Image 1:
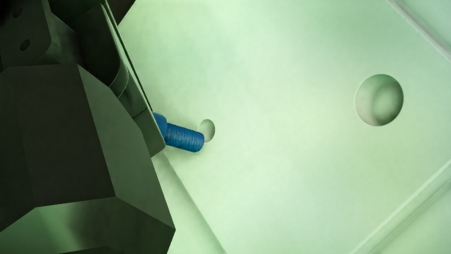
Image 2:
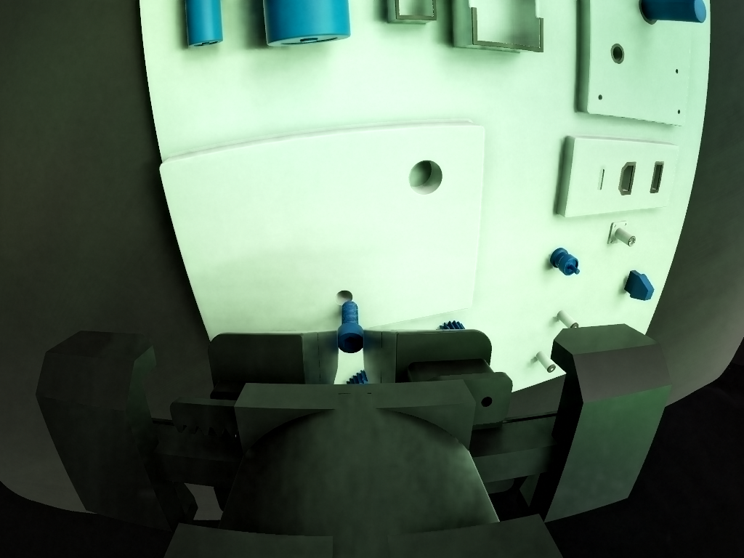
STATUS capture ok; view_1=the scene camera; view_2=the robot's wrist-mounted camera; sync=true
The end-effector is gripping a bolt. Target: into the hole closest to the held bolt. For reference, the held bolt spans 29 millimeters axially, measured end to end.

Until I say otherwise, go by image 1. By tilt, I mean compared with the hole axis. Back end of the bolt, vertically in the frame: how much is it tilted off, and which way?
6°, up
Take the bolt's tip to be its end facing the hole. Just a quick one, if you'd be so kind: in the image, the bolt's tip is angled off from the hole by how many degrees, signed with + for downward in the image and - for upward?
+6°
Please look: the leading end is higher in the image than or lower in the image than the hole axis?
lower
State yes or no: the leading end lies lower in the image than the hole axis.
yes
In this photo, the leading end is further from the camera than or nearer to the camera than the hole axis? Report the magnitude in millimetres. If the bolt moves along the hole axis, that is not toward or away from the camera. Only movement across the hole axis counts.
1.2 mm further
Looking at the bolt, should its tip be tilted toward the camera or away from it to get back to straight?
away
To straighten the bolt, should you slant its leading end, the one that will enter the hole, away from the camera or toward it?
away
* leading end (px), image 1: (197, 142)
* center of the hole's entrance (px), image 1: (205, 130)
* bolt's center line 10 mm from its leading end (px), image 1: (178, 137)
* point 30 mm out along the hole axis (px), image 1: (151, 121)
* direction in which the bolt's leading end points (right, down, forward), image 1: [0.70, 0.23, 0.67]
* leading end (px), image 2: (349, 307)
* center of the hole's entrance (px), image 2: (343, 298)
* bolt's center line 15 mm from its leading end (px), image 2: (350, 325)
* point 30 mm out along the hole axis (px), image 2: (355, 333)
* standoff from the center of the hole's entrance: 2.5 mm
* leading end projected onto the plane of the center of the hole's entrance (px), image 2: (349, 304)
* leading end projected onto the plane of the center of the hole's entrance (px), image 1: (201, 143)
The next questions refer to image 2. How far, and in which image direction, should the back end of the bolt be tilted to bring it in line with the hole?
10° to the right
